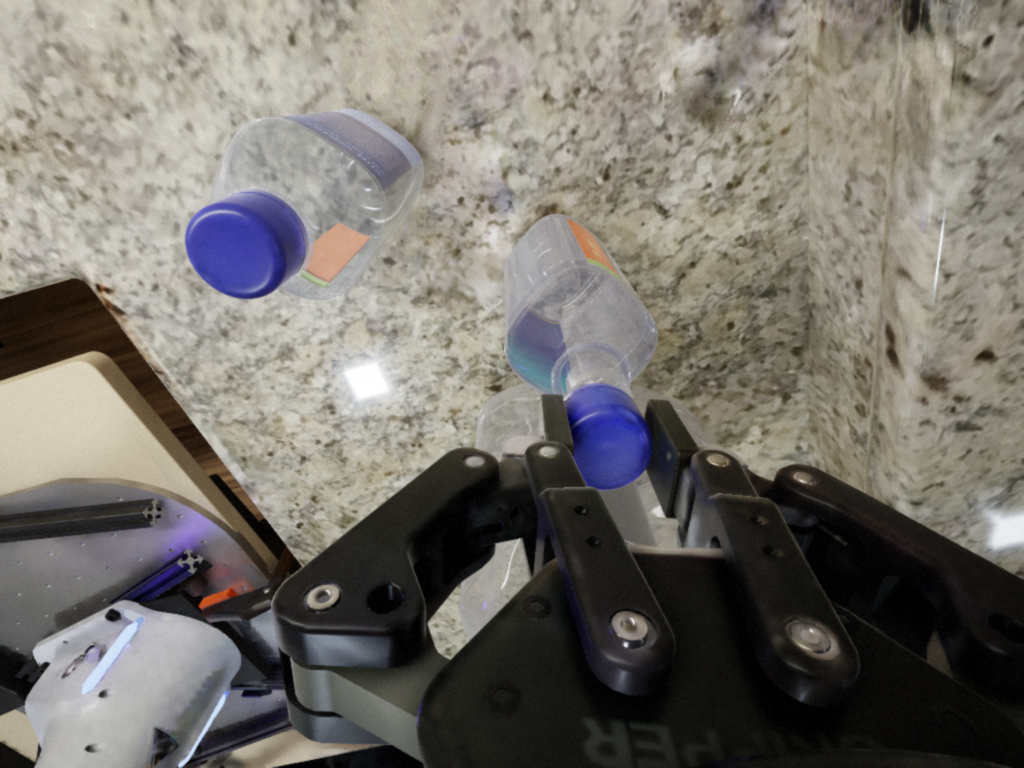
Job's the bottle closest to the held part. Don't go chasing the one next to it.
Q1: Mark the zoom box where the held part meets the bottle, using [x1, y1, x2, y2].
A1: [520, 310, 700, 490]
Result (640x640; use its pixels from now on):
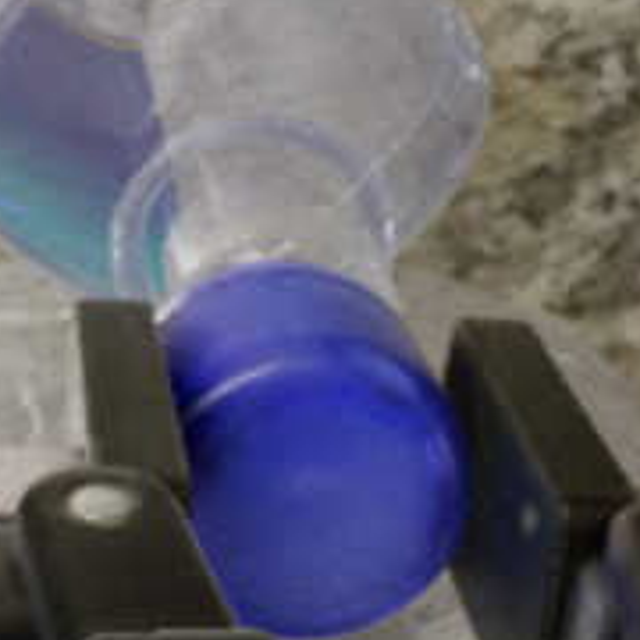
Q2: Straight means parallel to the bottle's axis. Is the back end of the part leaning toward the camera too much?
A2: Yes
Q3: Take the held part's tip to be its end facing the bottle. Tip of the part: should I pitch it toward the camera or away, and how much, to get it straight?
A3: Toward, 12.3°
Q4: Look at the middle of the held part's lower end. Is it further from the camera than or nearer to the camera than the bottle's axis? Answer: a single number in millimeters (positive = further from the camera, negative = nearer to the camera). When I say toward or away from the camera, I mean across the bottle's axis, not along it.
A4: 0.1
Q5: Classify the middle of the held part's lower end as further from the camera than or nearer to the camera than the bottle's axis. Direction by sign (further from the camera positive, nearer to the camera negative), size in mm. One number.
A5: 0.1
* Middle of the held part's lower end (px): [270, 404]
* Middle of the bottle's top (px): [281, 331]
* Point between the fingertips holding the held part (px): [284, 404]
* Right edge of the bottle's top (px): [400, 298]
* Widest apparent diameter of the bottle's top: 243 px
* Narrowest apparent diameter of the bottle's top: 198 px
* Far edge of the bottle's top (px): [308, 425]
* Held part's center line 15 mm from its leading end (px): [295, 465]
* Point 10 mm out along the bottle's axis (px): [297, 384]
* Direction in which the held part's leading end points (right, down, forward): [0.01, -0.30, 0.95]
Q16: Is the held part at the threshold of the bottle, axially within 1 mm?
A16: No
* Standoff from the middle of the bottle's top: 11.7 mm
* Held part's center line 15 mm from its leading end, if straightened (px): [297, 496]
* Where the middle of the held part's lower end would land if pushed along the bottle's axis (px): [253, 341]
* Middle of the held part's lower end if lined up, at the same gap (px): [300, 394]
